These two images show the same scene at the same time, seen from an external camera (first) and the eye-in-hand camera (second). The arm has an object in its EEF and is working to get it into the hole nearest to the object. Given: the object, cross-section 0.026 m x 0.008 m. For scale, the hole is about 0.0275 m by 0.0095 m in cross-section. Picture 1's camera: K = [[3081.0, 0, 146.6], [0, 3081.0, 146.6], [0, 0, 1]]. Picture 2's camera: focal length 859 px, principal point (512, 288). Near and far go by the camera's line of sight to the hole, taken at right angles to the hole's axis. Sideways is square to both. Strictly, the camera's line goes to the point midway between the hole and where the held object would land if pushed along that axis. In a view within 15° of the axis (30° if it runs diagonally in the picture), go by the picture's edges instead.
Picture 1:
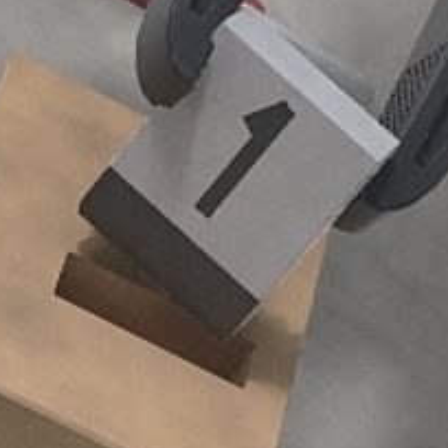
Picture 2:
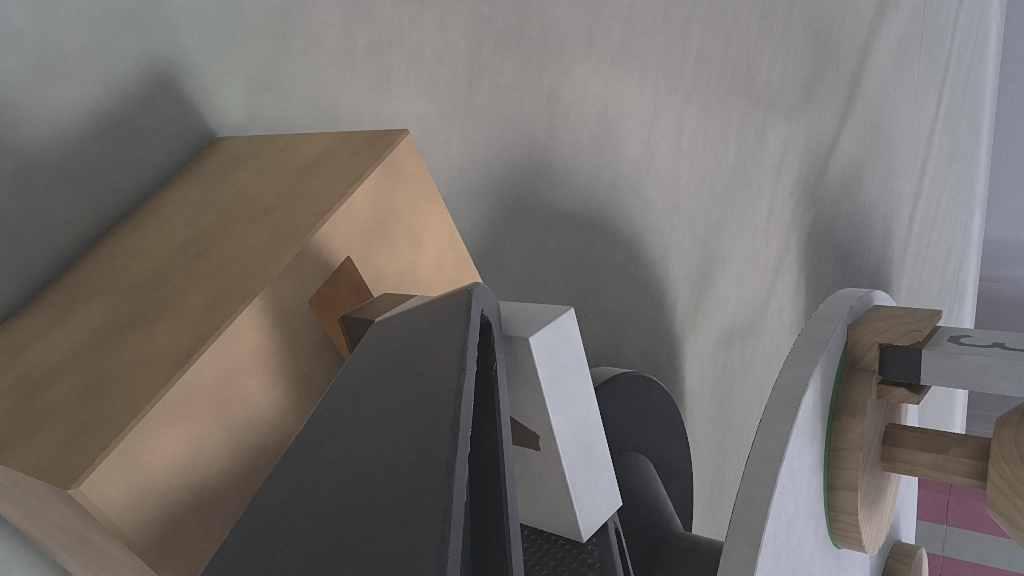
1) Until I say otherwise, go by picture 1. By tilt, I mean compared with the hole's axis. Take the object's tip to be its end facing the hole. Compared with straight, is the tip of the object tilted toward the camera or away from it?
The tip is tilted 7° toward the camera.
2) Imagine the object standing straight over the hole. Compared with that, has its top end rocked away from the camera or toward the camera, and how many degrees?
Away from the camera, 7 degrees.
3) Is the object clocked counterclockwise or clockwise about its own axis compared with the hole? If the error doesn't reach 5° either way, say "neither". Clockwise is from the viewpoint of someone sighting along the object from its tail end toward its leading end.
Clockwise
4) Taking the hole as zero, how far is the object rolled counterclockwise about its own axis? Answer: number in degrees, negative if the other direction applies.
-18
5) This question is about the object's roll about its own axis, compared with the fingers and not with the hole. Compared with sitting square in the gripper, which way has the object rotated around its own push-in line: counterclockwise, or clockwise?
It has rotated clockwise, by 17 degrees.
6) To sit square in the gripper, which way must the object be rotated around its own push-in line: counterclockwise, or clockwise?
It must be rotated counterclockwise, by 17 degrees.
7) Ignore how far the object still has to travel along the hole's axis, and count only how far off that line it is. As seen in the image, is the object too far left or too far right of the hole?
Too far left
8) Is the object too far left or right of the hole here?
left
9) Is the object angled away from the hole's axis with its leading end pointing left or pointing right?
Left
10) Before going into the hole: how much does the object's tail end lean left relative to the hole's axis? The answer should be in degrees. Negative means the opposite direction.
-6
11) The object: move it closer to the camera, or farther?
Closer
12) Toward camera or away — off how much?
4.1 mm away from the camera.
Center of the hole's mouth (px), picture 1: (155, 319)
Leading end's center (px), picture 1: (157, 269)
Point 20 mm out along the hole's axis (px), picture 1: (223, 213)
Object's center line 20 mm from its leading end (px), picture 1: (244, 164)
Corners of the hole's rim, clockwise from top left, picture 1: (68, 250), (255, 344), (243, 389), (52, 294)
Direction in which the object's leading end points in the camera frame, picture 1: [-0.55, 0.68, 0.49]
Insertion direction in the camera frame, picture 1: [-0.42, 0.70, 0.58]
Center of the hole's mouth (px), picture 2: (373, 349)
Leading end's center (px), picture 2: (383, 388)
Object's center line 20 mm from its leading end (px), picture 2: (484, 408)
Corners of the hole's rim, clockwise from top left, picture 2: (348, 254), (428, 388), (395, 436), (307, 301)
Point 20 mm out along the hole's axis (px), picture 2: (485, 366)
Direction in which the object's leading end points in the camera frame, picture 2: [-0.72, -0.04, 0.69]
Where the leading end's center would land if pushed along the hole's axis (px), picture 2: (363, 384)
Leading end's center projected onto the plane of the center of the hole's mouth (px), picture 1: (145, 289)
